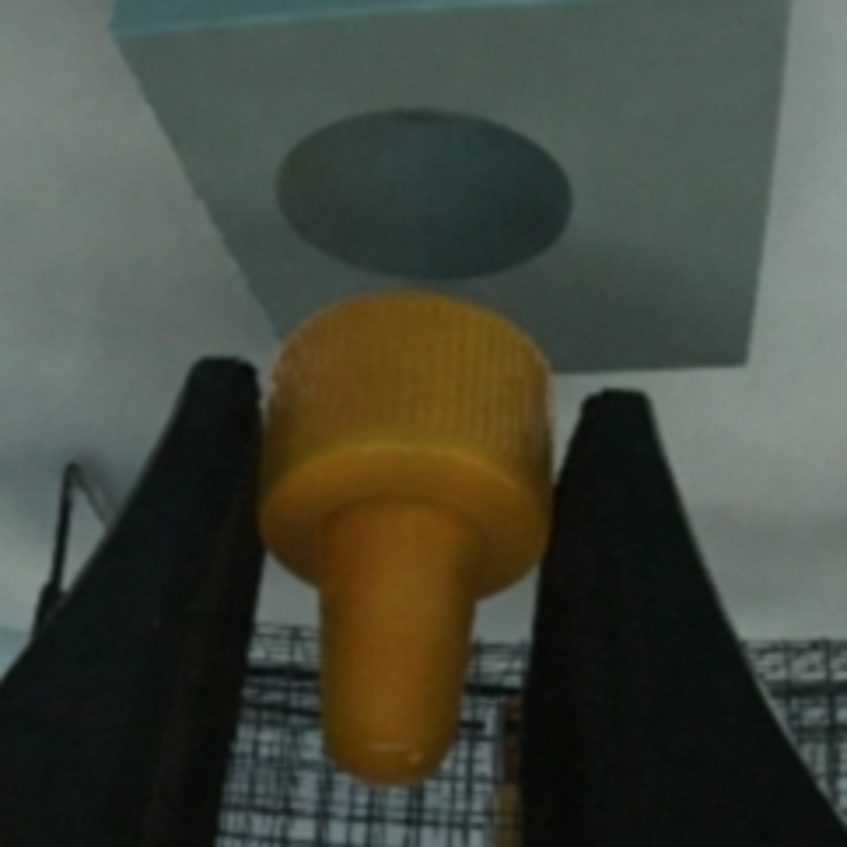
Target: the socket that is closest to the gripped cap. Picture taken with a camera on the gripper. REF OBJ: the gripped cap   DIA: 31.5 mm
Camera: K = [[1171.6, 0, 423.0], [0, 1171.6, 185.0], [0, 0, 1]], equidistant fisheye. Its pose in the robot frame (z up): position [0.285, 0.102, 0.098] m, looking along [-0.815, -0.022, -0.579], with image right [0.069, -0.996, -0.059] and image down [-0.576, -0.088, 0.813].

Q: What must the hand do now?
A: Swing the gripped cap's back end 16° farther from the camera, pivoting on its leading end. Shift the gripped cap 3 mm farther from the camera. Then slide it straight in.

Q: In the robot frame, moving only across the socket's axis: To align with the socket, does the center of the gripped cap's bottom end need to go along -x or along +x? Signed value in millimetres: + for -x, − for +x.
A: 3

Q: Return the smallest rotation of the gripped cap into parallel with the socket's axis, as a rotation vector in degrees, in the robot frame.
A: [0, -16, 0]

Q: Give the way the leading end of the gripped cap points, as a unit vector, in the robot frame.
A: [-0.28, -0.01, -0.96]

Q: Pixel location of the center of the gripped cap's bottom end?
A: [412, 391]

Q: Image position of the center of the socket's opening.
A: [423, 203]

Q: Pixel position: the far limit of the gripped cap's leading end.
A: [406, 477]

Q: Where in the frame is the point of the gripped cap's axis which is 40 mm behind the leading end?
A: [389, 720]

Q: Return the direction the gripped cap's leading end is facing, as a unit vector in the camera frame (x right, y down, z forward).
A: [0.05, -0.62, 0.78]

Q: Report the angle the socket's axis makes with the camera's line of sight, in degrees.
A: 55°

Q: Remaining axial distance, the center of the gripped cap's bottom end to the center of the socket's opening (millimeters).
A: 28 mm

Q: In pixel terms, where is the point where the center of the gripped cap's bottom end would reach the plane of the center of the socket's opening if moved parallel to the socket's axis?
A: [426, 187]

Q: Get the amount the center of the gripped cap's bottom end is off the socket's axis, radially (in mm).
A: 3 mm
